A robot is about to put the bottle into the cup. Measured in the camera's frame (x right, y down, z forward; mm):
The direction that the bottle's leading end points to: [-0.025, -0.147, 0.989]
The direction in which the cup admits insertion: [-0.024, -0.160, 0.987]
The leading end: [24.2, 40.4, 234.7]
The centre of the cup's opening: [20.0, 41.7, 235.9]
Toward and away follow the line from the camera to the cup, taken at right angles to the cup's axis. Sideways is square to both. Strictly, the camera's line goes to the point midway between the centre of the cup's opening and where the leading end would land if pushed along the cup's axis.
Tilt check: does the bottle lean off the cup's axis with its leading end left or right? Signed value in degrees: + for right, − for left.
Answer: 0

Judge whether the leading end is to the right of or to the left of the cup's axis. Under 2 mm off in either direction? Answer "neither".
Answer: Right

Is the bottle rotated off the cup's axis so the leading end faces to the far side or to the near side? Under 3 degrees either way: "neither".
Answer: neither
